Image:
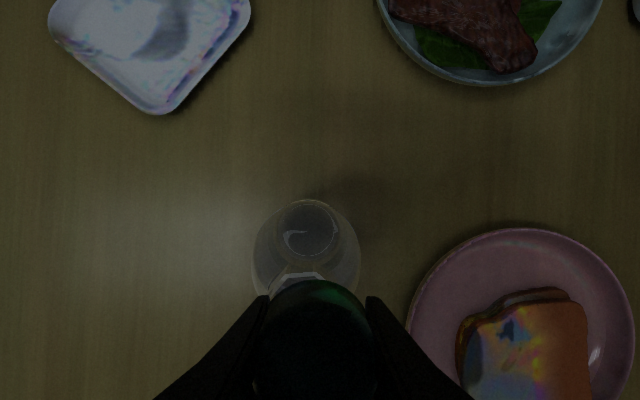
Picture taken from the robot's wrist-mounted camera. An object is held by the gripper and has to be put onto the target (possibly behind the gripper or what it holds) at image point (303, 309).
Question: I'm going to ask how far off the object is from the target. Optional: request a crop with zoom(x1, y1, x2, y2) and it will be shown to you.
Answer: zoom(210, 180, 430, 400)
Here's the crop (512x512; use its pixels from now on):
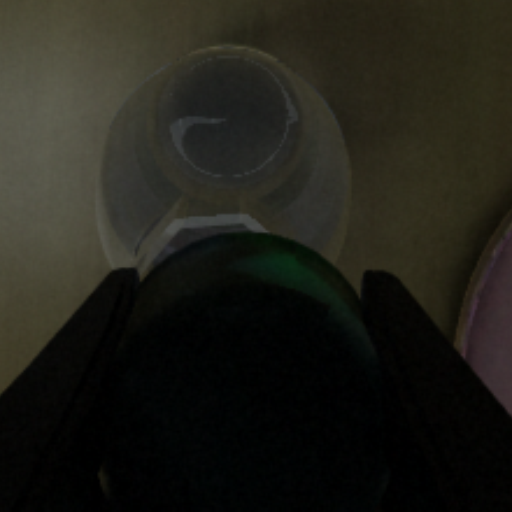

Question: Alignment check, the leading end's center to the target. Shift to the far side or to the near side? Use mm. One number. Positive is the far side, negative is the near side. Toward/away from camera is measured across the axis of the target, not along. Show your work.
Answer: Leading end at (244, 362), target at (217, 300)
Gap along the axis ≈ 11.2 mm
Pushed straight on, it lands at (243, 326)
Its miss has a component of 25.7 px to the far side
Scale that way ≈ 7.31 px/mm
Offset = 25.7 / 7.31 = 3.5 mm
So: -3.5

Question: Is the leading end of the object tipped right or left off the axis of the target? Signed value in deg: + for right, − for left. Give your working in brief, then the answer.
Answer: Leading end at (244, 362)
10 mm back along its center line: (245, 401)
If it were straight, that would be at (245, 402)
The difference has a component of 0.8 px left
At about 9.24 px/mm, that's 0.8 / 9.24 = 0.1 mm
Its rear end leans asin(0.1 / 10) = 1° that way, so its leading end points right
So: 1

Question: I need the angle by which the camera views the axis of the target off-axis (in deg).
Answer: 20°

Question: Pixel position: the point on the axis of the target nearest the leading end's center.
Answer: (214, 333)
